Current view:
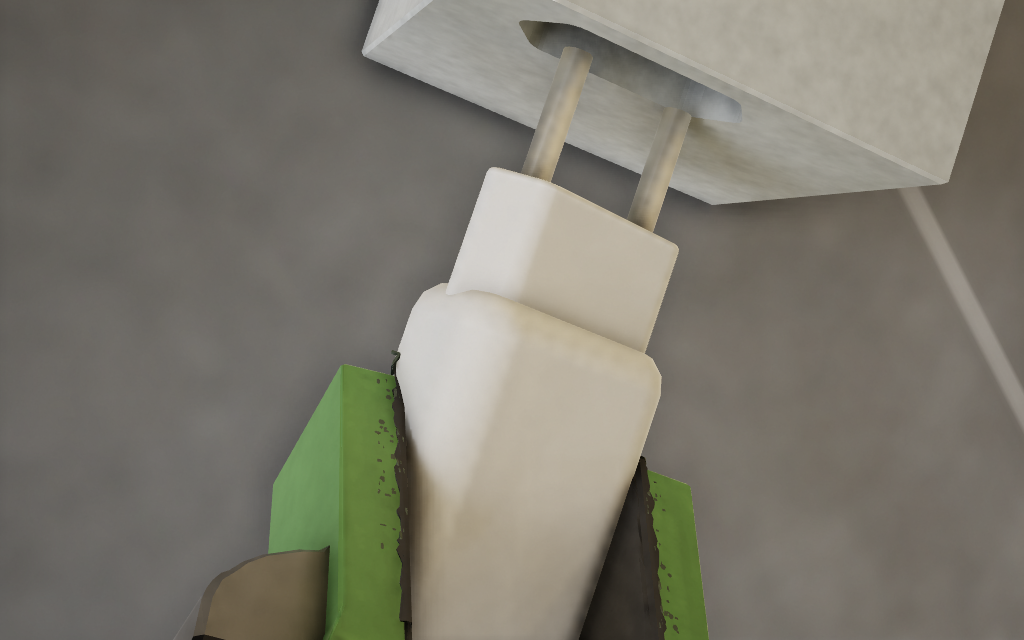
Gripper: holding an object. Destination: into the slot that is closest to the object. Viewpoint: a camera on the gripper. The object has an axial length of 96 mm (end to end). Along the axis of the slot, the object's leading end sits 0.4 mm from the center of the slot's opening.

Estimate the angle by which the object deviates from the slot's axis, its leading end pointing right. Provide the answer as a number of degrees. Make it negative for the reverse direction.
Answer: 0
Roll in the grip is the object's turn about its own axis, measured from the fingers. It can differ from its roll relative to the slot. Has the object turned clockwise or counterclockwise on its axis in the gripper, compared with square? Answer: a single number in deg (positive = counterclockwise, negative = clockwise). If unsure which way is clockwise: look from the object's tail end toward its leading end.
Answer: -15
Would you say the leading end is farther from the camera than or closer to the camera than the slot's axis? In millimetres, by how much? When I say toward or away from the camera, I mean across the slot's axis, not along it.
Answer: farther, 3.5 mm
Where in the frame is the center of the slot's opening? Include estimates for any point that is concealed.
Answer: [634, 73]
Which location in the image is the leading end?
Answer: [629, 84]
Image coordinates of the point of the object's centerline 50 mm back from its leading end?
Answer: [504, 454]
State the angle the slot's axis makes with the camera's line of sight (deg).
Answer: 73°
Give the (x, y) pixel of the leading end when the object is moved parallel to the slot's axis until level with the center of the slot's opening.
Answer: [630, 81]
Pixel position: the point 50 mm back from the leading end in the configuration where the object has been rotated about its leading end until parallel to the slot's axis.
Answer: [506, 455]
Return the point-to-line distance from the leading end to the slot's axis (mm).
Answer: 3.5 mm
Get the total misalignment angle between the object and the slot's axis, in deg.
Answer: 0°
